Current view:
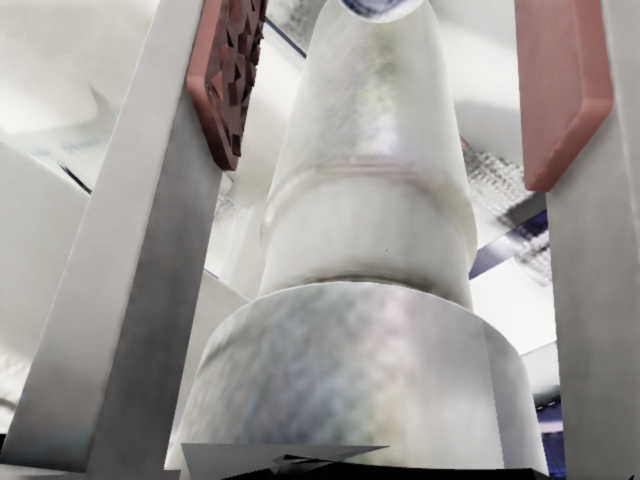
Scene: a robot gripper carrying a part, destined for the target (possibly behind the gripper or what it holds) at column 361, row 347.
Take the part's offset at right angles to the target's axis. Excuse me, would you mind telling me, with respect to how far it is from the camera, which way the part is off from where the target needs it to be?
Too near the camera

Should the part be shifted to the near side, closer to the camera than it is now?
No

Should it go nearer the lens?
No
